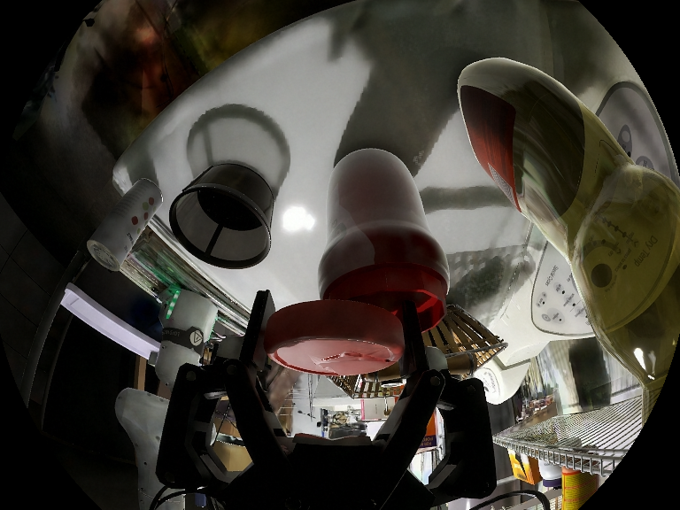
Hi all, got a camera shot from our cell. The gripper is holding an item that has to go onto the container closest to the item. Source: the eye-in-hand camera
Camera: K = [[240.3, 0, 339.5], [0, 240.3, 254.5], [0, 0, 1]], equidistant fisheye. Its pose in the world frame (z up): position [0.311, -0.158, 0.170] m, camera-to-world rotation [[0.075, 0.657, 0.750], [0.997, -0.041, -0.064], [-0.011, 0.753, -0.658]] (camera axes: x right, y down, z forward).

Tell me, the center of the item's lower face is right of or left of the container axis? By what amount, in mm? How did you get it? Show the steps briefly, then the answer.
Leading end at [334, 334], container at [388, 321]
Gap along the axis ≈ 4.0 mm
Pushed straight on, it lands at [334, 326]
Its miss has a component of 53.8 px left
Scale that way ≈ 2.08 px/mm
Offset = 53.8 / 2.08 = 25.9 mm
=> 25.9 mm left
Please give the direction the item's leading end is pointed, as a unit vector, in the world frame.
[0.02, 0.00, -1.00]
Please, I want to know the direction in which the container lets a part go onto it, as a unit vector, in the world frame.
[0.00, 0.00, -1.00]
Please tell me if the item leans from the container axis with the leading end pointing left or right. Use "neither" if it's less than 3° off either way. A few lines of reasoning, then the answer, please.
Leading end at [334, 334]
10 mm back along its center line: [333, 353]
If it were straight, that would be at [333, 353]
The difference has a component of 0.1 px right
At about 2.15 px/mm, that's 0.1 / 2.15 = 0.0 mm
Its rear end leans asin(0.0 / 10) = 0° that way
=> neither
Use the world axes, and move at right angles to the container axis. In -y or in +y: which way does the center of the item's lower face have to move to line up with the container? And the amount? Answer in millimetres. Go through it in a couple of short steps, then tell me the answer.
Move right ≈ 25.9 mm, along [-0.01, 1.00, 0.00]
Move away from the camera ≈ -3.1 mm, along [1.00, 0.01, 0.00]
y: 25.9 × 1.0 + -3.1 × 0.01 = 25.9 mm
=> 25.9 mm +y
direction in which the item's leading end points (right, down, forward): [0.01, -0.74, 0.67]
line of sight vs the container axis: 65°
